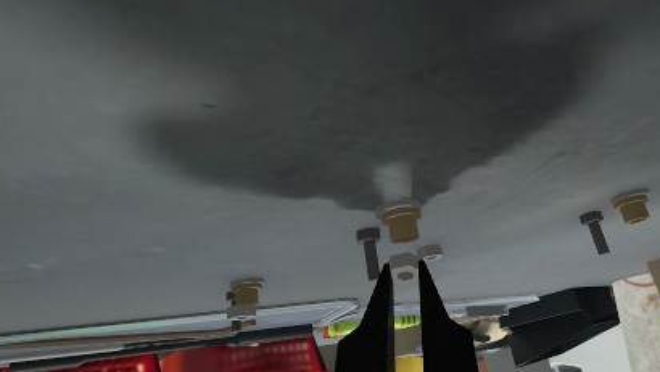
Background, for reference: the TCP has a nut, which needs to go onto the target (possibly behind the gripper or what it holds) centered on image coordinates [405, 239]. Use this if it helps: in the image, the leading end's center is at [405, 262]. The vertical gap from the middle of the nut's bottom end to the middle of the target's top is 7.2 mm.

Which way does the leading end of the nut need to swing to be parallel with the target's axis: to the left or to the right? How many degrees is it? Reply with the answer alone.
Left, 7 degrees
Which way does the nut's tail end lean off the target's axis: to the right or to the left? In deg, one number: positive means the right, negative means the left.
-7
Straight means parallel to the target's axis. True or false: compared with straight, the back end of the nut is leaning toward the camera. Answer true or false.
true
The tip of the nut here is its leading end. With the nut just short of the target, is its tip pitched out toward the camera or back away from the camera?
Back away from the camera
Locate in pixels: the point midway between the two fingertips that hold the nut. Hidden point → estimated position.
[405, 260]
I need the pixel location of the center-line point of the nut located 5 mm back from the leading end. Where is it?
[405, 276]
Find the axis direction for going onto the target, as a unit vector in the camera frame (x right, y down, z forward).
[-0.17, -0.89, 0.43]
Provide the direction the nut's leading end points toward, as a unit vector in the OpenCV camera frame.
[-0.03, -0.69, 0.72]
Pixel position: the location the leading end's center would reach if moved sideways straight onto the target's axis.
[408, 260]
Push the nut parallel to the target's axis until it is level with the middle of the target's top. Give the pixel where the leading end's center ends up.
[401, 241]
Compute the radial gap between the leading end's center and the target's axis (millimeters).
2.9 mm
